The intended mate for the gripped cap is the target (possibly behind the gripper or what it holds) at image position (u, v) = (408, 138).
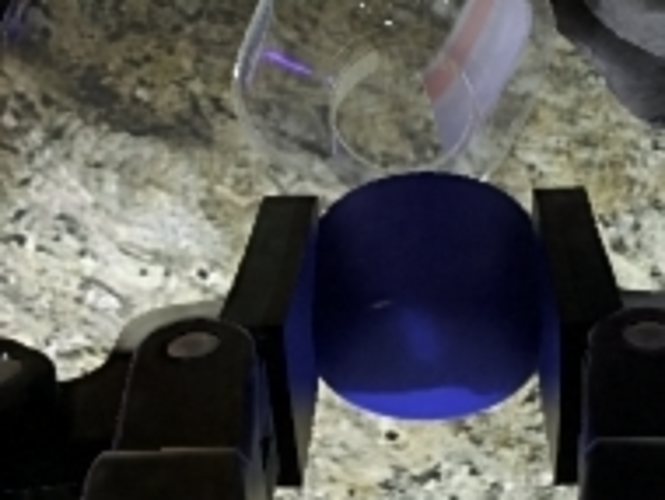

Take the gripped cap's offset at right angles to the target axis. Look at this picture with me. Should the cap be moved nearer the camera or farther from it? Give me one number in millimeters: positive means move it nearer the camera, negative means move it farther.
+6 mm
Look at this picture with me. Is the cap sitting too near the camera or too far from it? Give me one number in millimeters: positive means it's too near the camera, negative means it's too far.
-6 mm
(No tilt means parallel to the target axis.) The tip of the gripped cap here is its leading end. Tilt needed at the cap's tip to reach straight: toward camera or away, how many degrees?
Away, 22°
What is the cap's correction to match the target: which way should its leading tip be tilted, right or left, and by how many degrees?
Left, 6 degrees
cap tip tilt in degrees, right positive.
6
